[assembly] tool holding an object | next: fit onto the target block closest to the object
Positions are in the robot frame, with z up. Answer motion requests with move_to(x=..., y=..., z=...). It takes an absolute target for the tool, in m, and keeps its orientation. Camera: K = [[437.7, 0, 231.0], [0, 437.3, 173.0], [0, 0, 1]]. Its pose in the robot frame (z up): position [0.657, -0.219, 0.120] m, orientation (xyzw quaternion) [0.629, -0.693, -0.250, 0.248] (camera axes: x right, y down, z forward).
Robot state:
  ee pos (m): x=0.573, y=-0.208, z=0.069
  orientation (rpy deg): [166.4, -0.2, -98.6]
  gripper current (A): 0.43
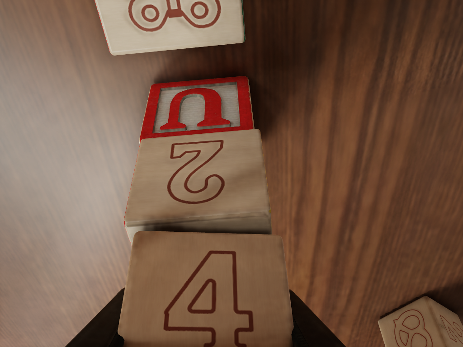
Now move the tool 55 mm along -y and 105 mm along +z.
move_to(x=0.573, y=-0.263, z=0.174)

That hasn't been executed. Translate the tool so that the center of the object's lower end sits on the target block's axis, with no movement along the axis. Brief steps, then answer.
Now at x=0.573, y=-0.208, z=0.069
Move by x=0.002, y=0.000, z=0.000
x: 0.573 + 0.002 = 0.575
y: -0.208 + 0.000 = -0.208
z: 0.069 + 0.000 = 0.069
Answer: move_to(x=0.575, y=-0.208, z=0.069)

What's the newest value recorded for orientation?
[166.4, -0.2, -98.6]
